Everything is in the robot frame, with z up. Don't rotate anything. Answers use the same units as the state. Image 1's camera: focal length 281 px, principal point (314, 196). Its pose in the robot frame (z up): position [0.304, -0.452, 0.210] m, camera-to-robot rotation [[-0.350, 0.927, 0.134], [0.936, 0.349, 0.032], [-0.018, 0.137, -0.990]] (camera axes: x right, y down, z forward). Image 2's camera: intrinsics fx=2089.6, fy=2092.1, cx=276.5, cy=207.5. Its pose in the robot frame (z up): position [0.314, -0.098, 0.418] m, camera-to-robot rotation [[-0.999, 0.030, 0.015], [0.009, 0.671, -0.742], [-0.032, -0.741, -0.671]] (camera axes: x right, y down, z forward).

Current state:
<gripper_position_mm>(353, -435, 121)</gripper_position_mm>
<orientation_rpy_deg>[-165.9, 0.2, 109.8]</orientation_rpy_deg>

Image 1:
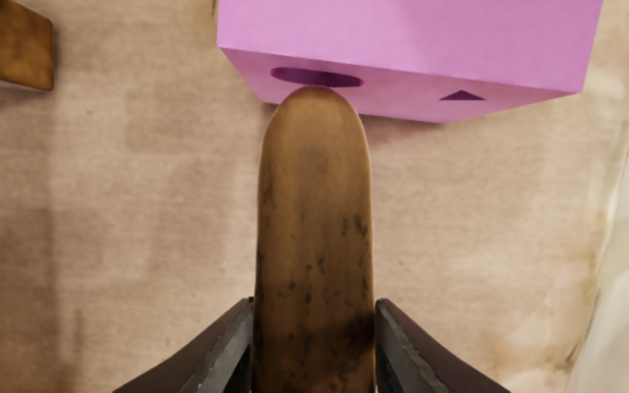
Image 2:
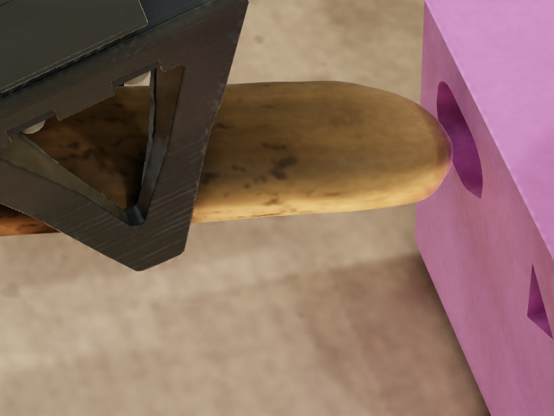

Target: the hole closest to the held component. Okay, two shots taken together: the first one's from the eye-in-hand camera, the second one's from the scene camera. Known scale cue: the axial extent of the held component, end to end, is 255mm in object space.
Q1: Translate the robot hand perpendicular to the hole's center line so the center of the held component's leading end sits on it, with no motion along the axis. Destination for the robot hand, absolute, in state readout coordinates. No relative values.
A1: (353, -435, 121)
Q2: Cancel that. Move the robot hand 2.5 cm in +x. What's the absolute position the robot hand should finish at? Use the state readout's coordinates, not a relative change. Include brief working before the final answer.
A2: Now at (353, -435, 121)
Move by (25, 0, 0)
x: 353 + 25 = 378
y: -435 + 0 = -435
z: 121 + 0 = 121
Answer: (378, -435, 121)
